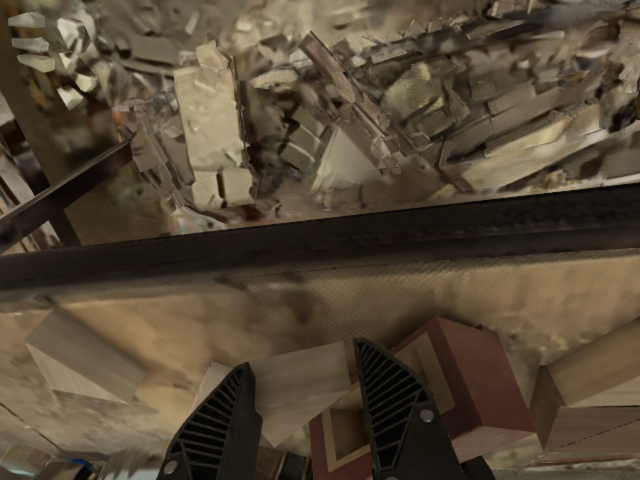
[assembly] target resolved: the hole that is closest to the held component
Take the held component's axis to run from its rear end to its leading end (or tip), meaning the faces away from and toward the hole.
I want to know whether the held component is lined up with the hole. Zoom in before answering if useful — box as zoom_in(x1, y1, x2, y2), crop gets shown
zoom_in(180, 170, 490, 480)
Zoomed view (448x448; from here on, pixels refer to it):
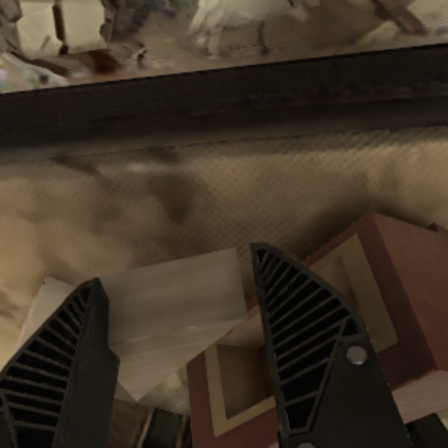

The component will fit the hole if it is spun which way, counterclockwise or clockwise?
clockwise

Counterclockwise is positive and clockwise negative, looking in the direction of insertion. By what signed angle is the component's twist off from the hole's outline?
+1.8°

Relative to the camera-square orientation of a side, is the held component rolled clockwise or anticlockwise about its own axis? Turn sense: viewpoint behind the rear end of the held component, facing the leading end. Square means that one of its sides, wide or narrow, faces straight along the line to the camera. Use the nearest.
anticlockwise

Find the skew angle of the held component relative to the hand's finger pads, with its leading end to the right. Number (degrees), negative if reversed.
43.8

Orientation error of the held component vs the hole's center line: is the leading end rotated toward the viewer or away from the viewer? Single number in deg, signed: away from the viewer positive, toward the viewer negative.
-0.4

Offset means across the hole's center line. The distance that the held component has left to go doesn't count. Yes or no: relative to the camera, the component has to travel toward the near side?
Yes

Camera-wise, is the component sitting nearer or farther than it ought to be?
farther

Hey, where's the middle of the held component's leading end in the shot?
(183, 328)

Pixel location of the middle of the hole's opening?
(280, 342)

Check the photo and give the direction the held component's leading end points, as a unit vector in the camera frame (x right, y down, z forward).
[0.83, 0.35, 0.43]

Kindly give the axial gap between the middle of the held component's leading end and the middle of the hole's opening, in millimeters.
27

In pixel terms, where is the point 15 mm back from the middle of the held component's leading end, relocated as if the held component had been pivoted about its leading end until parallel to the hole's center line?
(145, 323)

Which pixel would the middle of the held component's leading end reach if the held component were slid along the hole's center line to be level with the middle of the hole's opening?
(244, 336)

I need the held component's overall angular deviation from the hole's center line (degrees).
2.2
